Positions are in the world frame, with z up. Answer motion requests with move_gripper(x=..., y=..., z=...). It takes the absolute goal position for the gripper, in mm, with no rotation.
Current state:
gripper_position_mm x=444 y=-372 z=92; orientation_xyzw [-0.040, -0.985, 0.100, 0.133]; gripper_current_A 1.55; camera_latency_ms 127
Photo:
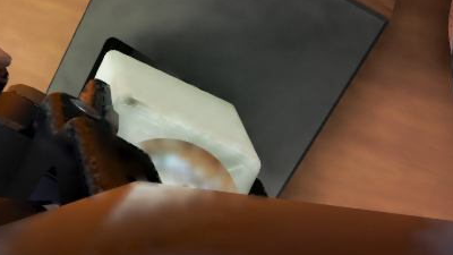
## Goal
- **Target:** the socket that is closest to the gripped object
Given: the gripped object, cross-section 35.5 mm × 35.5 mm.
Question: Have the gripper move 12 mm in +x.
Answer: move_gripper(x=456, y=-372, z=92)
